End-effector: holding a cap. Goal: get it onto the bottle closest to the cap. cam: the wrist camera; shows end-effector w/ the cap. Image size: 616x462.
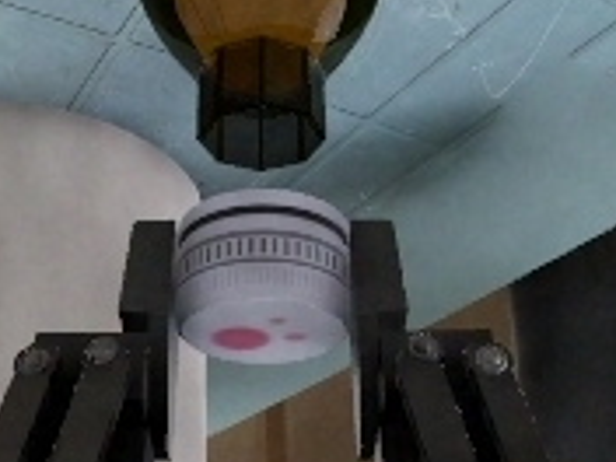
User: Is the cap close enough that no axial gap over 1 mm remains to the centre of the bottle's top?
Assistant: No
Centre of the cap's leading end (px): (263, 233)
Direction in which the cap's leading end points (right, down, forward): [0.01, -0.90, 0.43]
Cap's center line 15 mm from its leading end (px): (263, 314)
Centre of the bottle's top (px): (261, 138)
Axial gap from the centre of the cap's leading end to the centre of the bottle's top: 20.5 mm
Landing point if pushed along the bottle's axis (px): (262, 133)
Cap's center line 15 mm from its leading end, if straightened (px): (264, 315)
